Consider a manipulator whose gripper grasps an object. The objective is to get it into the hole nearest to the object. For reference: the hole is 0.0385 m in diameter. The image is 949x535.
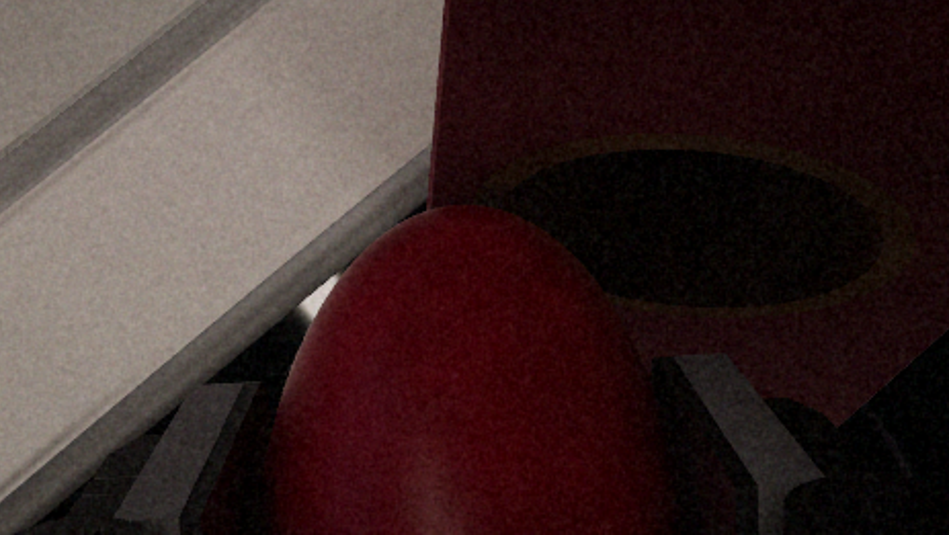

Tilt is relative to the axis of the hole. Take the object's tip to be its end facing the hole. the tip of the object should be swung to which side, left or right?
right
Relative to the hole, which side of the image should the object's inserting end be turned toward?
Right
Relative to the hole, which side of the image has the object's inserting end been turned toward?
Left
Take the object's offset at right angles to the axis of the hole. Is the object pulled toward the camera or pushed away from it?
pulled
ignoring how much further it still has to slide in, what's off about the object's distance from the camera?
it's too close
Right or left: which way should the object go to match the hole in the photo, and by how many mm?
Right, 22.8 mm
